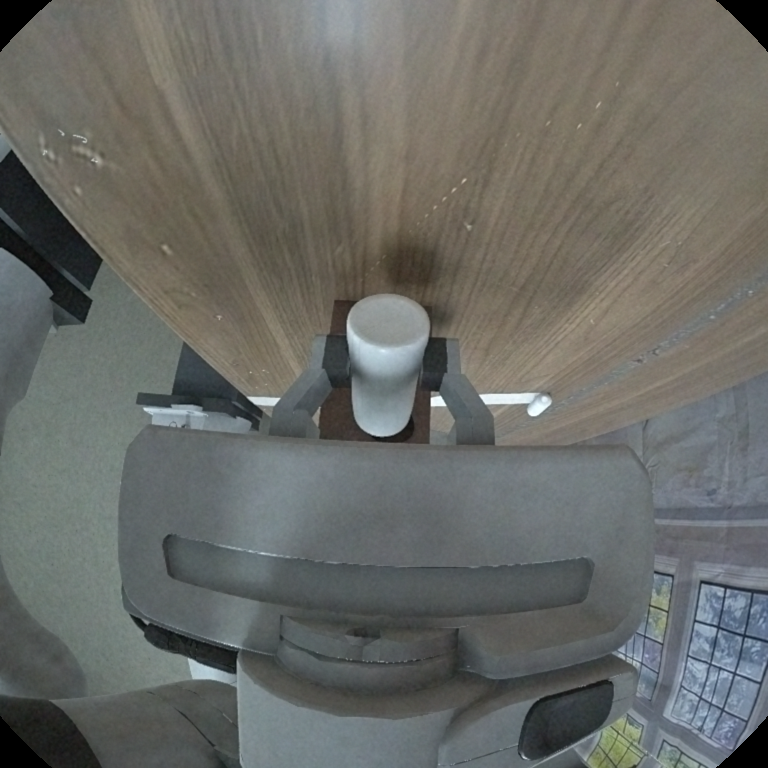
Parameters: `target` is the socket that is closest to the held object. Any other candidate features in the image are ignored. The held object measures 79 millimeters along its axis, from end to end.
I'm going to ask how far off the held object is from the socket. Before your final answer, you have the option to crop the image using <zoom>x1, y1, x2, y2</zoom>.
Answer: <zoom>280, 290, 450, 460</zoom>
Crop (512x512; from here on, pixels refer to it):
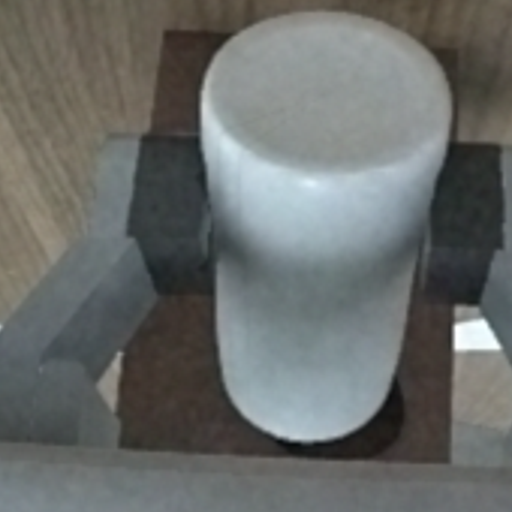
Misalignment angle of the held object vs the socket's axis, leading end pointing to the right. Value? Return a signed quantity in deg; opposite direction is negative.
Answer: 0
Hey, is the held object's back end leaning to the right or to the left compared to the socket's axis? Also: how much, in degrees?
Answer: 0°
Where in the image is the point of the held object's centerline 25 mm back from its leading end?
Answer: (311, 305)
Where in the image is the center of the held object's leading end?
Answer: (306, 371)
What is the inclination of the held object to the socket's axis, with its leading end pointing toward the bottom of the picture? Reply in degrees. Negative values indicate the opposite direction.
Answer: 13
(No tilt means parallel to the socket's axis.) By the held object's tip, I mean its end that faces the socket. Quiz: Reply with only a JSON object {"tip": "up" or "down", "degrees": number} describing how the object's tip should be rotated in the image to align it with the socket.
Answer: {"tip": "up", "degrees": 13}
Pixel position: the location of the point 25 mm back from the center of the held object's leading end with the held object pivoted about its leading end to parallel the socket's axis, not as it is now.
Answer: (310, 337)
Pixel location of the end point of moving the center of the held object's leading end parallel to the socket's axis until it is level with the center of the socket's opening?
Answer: (305, 389)
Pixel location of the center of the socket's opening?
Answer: (334, 392)
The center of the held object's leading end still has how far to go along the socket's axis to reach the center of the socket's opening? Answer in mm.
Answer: Unclear when looking along the axis: about 0 to 22 mm. A side view would help.
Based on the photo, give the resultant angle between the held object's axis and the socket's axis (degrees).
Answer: 13
